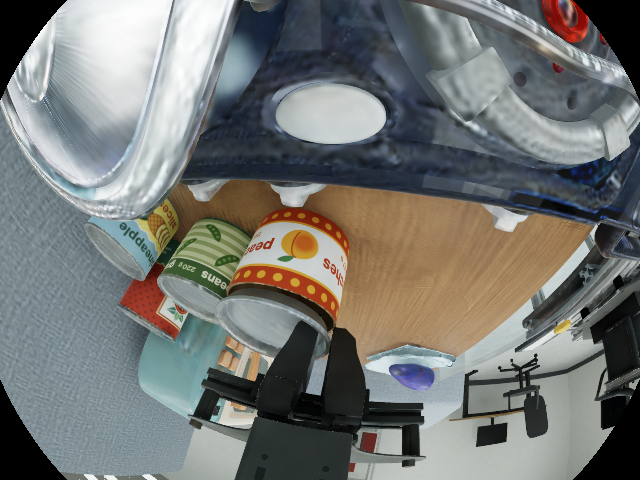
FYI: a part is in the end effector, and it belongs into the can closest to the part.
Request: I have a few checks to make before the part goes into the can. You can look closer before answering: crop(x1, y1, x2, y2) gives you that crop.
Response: crop(160, 250, 330, 420)
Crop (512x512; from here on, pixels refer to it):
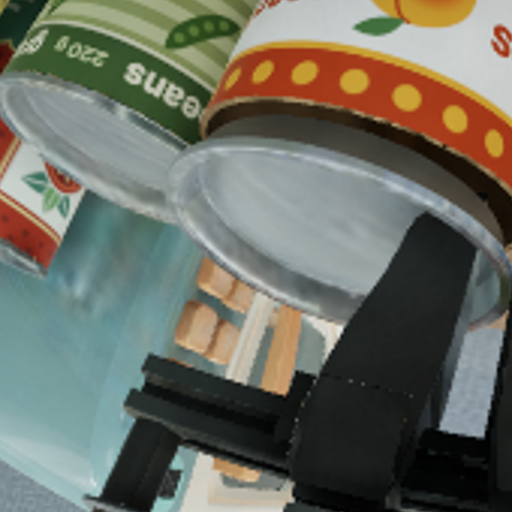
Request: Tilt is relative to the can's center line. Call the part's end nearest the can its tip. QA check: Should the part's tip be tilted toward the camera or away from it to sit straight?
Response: The tip should be tilted 9° toward the camera.
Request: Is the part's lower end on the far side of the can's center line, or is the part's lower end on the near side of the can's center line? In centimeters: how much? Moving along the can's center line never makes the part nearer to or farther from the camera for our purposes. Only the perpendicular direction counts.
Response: far side, 0.08 cm
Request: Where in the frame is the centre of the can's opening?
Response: (359, 191)
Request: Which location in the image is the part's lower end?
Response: (346, 218)
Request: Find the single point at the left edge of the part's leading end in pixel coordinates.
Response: (198, 161)
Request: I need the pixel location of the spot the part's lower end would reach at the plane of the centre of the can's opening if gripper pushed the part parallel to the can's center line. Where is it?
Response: (355, 191)
